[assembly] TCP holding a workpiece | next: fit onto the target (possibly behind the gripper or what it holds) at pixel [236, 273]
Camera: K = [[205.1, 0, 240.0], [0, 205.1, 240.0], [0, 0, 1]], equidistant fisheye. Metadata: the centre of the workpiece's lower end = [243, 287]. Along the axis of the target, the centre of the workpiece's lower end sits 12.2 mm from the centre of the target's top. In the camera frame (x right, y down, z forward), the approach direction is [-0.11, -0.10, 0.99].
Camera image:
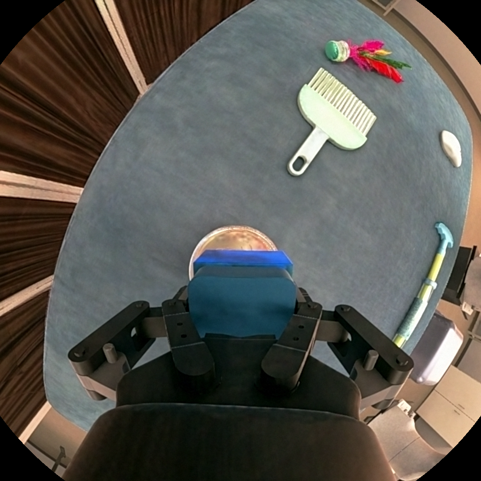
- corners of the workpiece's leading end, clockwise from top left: [204, 249], [283, 250], [278, 319], [207, 318]
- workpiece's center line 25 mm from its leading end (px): [242, 300]
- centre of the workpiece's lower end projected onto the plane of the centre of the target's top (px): [241, 282]
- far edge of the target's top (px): [251, 313]
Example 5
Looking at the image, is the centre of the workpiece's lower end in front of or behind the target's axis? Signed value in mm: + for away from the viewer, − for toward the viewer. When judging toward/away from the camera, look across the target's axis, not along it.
9.7
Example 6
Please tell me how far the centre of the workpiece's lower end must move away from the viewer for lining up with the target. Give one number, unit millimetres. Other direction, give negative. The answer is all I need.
-9.7
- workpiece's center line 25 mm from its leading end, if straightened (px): [247, 298]
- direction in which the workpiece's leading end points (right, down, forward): [0.04, -0.16, 0.99]
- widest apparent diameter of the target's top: 94 px
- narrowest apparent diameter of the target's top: 90 px
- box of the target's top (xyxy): [189, 225, 282, 316]
